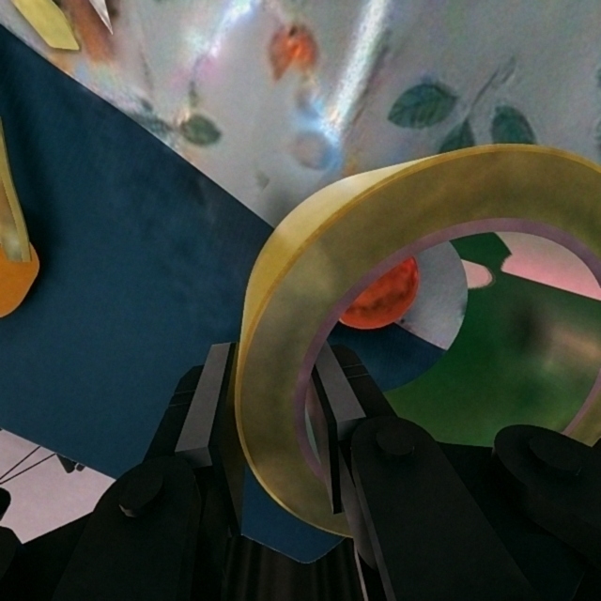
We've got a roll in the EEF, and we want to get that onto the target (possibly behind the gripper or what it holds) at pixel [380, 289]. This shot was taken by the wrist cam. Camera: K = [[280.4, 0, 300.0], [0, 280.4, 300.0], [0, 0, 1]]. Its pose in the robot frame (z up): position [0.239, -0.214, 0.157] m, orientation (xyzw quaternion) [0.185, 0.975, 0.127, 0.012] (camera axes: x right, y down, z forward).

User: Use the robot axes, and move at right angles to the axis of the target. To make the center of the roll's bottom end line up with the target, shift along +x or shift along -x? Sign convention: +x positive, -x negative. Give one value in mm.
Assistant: -5

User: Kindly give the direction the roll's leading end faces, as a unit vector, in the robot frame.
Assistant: [0.08, -0.13, -0.99]

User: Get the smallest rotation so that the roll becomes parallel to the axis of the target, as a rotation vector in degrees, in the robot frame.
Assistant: [8, 5, 0]

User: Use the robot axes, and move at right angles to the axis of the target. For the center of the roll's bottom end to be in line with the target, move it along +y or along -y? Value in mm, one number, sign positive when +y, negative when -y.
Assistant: -7

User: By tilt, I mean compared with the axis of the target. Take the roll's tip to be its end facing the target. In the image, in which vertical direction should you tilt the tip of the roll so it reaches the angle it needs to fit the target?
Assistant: Down

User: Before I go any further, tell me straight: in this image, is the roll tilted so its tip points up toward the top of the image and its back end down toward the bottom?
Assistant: Yes

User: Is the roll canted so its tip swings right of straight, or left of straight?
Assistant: Left

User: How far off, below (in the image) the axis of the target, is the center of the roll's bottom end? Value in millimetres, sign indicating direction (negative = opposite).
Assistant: 9

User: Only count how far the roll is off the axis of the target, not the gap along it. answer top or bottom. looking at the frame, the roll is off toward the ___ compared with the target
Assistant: bottom

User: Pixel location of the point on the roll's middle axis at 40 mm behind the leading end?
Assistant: (442,375)

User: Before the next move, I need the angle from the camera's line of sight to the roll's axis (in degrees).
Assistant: 33 degrees

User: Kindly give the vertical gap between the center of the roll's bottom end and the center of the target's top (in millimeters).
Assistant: 9 mm

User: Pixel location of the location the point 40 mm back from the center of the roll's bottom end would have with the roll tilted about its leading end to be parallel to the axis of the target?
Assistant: (426,363)

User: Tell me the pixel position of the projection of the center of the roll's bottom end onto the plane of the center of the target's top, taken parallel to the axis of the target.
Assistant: (373,309)

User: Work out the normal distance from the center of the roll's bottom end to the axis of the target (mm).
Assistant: 9 mm
